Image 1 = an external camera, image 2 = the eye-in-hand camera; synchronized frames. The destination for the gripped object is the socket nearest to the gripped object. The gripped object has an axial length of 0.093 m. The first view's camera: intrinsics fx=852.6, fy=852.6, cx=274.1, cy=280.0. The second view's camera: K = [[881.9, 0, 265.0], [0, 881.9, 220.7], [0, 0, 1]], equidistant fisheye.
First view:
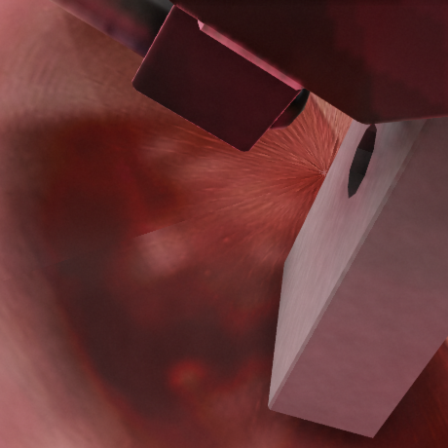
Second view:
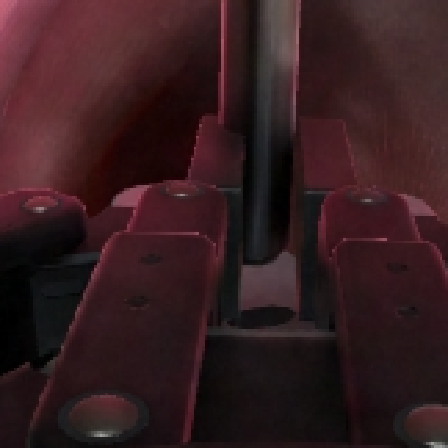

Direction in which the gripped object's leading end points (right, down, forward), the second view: [-0.03, 0.92, 0.39]
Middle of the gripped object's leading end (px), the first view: [304, 109]
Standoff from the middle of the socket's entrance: 13.4 mm
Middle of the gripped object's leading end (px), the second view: [253, 262]
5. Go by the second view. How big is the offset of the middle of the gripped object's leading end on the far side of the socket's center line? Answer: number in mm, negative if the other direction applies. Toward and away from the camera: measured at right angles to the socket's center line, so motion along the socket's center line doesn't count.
-8.0
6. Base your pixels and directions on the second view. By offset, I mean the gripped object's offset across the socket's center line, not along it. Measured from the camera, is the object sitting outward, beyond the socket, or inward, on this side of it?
Inward
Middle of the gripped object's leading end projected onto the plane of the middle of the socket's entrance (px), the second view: [260, 330]
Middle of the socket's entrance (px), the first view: [361, 160]
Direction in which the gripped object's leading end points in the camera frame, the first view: [0.85, 0.47, 0.24]
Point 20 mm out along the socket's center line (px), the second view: [250, 219]
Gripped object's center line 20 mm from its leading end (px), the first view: [201, 45]
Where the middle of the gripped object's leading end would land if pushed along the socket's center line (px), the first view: [378, 134]
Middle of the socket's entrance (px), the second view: [260, 316]
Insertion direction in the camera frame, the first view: [0.94, 0.28, 0.16]
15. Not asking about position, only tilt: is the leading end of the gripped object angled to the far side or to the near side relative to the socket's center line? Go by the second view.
Far side
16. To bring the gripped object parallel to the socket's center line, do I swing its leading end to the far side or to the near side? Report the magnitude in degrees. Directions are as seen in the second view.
11 deg to the near side
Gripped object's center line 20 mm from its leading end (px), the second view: [256, 161]
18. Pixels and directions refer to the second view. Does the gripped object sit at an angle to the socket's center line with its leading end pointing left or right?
Left
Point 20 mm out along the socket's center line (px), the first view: [255, 125]
